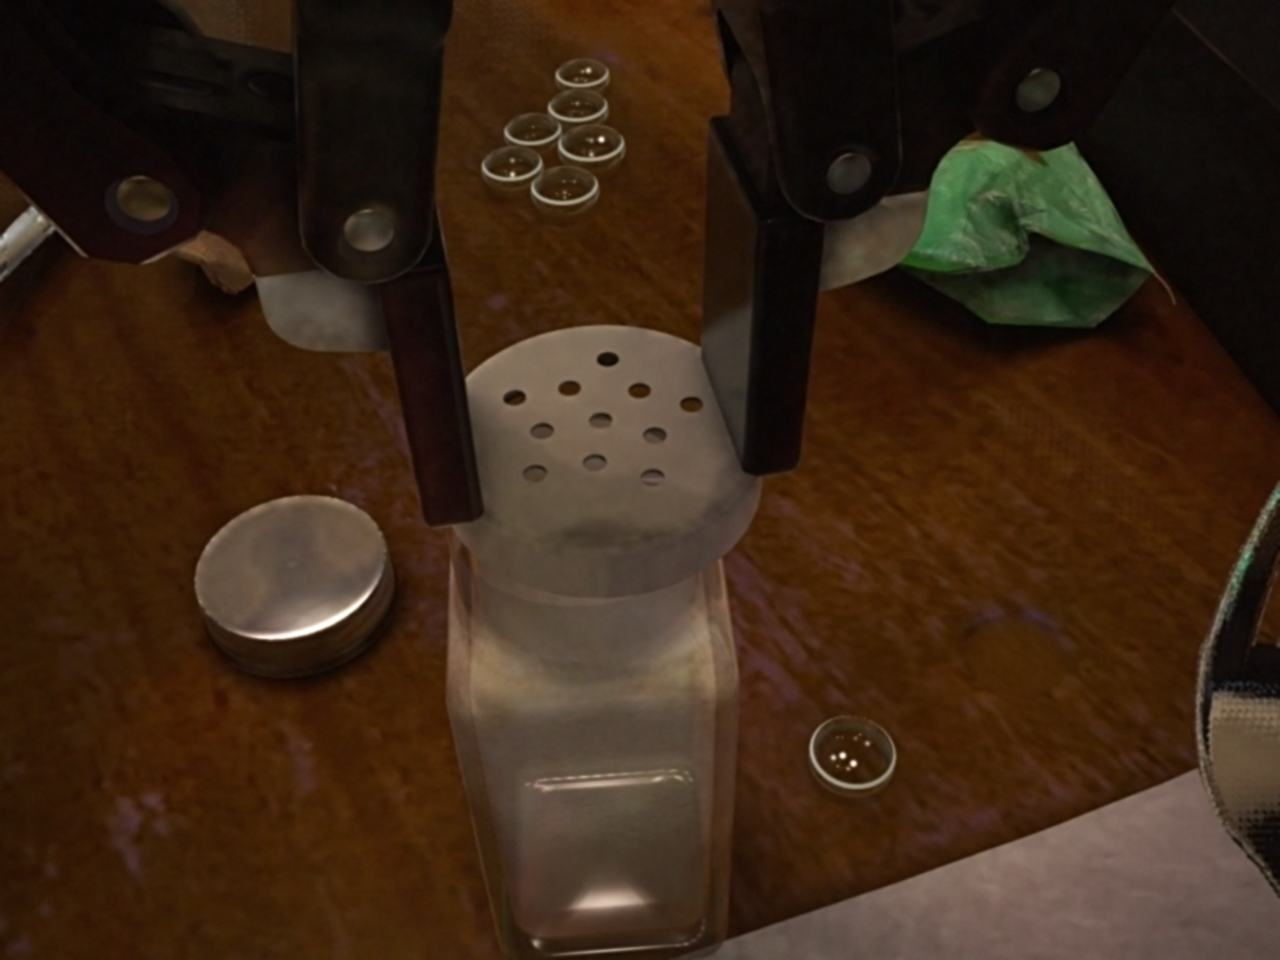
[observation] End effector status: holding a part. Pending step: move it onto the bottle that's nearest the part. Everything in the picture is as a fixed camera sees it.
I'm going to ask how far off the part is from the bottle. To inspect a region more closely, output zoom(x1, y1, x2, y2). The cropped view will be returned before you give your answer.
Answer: zoom(240, 230, 890, 880)
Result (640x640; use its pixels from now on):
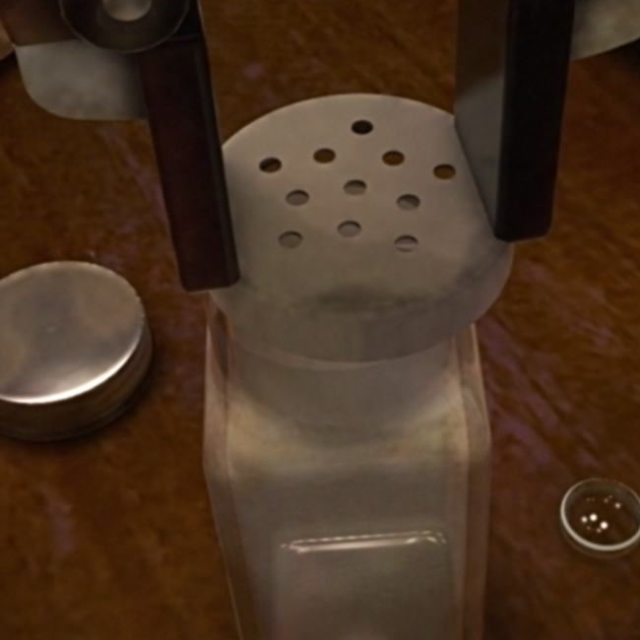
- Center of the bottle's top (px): [335, 265]
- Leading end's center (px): [357, 242]
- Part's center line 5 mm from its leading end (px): [355, 214]
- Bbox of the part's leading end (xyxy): [200, 140, 512, 363]
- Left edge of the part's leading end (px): [200, 252]
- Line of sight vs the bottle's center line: 43 deg
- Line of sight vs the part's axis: 45 deg
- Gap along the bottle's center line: 11.4 mm
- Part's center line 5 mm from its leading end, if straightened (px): [355, 215]
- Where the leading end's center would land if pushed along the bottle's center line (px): [360, 301]

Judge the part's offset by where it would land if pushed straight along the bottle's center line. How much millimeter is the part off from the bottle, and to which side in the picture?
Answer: 3.1 mm to the right

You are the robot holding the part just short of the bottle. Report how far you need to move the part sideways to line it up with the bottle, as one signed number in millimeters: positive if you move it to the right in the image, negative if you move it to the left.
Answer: -3.1 mm

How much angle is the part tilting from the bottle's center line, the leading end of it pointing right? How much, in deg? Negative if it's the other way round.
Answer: -1

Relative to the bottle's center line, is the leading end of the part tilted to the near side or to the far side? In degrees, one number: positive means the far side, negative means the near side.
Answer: 0

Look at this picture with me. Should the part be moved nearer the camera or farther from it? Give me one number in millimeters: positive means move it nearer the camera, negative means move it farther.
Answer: -7.1 mm

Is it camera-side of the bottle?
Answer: Yes.
